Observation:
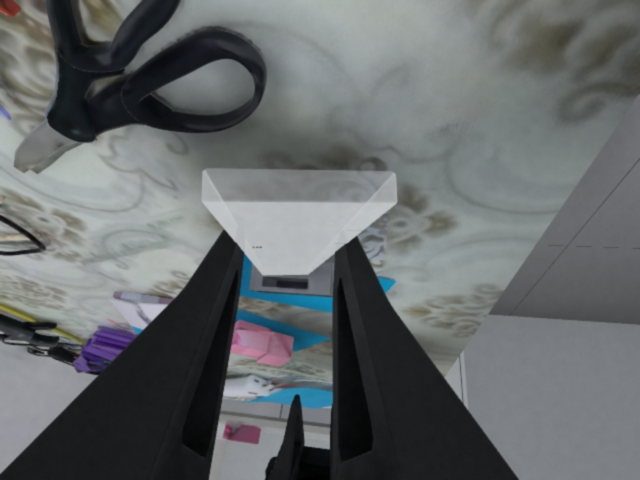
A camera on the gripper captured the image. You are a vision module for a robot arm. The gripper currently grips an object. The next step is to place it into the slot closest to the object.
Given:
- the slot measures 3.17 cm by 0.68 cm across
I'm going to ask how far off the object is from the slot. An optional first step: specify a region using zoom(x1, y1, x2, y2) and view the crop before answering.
zoom(140, 130, 370, 360)
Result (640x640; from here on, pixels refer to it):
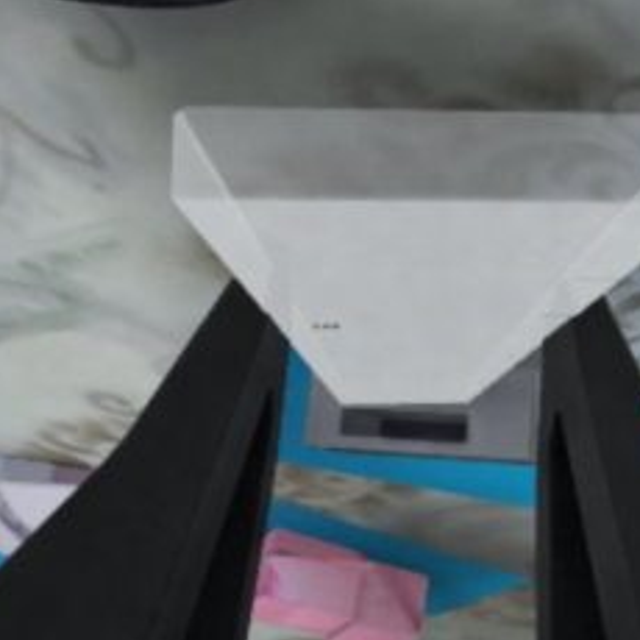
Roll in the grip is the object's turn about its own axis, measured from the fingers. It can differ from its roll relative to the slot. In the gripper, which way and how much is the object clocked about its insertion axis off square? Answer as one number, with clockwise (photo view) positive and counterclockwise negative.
-5°
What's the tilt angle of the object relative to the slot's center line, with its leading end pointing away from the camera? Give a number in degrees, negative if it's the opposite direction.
+16
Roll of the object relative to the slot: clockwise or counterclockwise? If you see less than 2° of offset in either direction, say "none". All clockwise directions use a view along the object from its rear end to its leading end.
counterclockwise
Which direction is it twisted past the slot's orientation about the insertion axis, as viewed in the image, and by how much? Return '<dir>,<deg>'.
counterclockwise,5
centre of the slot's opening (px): (403, 425)
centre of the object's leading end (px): (404, 392)
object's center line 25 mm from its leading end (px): (406, 384)
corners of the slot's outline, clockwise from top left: (341, 407), (468, 414), (466, 443), (339, 435)
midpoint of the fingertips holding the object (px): (423, 284)
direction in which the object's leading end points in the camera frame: [-0.10, 0.15, 0.98]
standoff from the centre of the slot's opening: 5.2 mm
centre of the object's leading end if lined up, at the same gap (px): (397, 423)
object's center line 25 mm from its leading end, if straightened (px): (373, 380)
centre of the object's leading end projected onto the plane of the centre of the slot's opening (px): (410, 395)
